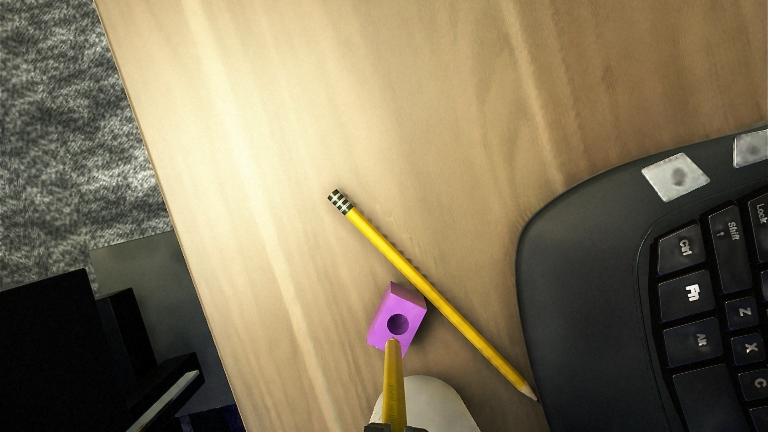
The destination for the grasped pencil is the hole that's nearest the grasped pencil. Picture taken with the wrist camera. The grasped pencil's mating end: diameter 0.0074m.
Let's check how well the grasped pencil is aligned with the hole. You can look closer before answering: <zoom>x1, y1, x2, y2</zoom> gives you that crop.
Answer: <zoom>350, 280, 450, 380</zoom>
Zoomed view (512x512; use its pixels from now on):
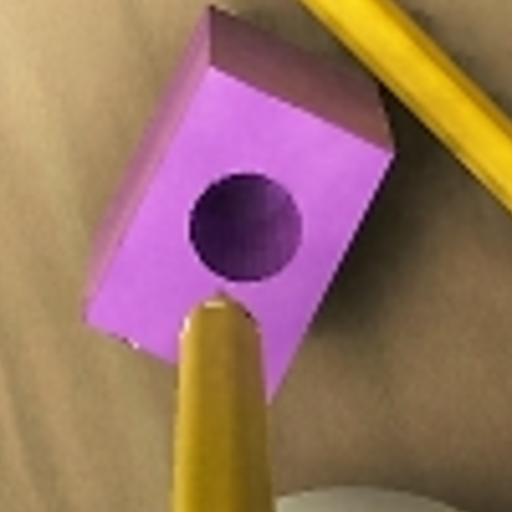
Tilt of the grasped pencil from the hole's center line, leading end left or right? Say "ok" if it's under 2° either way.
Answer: ok
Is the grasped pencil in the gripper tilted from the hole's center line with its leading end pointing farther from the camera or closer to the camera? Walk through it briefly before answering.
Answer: If it were straight, the grasped pencil would be seen about 19° from end-on
It's seen about 15° from end-on
Its rear end leans 19 - 15 = 4° closer to the camera, so its leading end points farther from the camera
=> farther
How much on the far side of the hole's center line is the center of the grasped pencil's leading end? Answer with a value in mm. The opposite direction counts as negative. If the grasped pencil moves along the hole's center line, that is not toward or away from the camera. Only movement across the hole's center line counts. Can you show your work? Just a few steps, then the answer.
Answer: Leading end at [220, 292], hole at [245, 227]
Gap along the axis ≈ 19.7 mm
Pushed straight in, it lands at [219, 229]
Its miss has a component of 0.1 px farther from the camera
Scale that way ≈ 9.23 px/mm
Offset = 0.1 / 9.23 = 0.0 mm
=> 0.0
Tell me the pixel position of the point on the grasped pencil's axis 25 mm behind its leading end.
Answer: [221, 367]
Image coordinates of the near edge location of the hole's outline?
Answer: [243, 172]
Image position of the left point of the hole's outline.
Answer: [188, 230]
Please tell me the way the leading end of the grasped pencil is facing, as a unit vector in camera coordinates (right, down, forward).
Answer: [0.02, 0.00, 1.00]
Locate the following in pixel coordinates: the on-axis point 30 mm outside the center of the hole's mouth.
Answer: [251, 329]
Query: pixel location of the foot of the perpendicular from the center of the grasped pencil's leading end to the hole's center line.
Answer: [249, 291]
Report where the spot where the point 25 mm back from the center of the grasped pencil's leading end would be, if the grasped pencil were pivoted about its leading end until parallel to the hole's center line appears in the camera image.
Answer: [223, 390]
